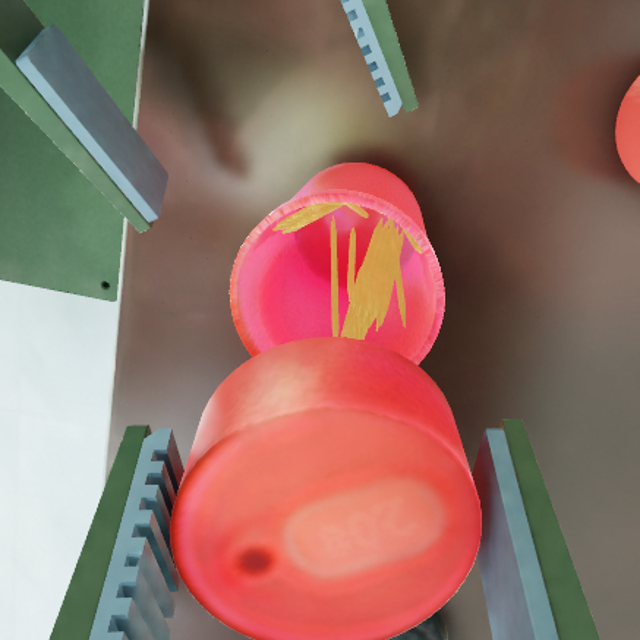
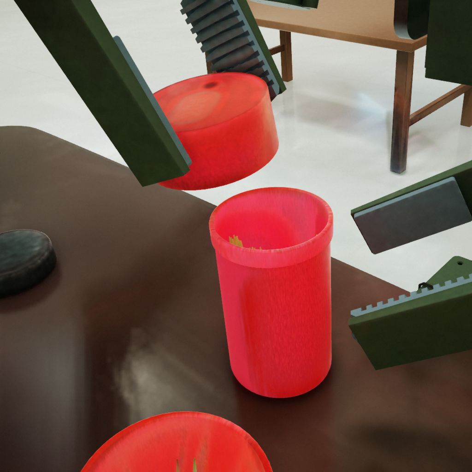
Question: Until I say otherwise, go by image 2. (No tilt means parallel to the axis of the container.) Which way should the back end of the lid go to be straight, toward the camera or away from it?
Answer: Away from the camera, by 2.5°.
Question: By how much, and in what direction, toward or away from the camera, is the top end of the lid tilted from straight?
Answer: 2.5° toward the camera
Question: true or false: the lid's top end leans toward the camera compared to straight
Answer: true
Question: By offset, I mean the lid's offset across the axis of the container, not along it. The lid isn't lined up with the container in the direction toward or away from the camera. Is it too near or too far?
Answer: Too far
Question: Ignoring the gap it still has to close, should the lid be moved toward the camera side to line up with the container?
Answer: Yes
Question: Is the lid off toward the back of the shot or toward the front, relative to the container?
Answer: Toward the back
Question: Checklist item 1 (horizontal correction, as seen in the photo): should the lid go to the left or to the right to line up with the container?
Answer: Right
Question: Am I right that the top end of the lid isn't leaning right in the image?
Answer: Yes
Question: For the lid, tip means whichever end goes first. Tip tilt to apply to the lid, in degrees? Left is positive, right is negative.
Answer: +6.4°
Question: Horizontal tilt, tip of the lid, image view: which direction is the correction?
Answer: Left
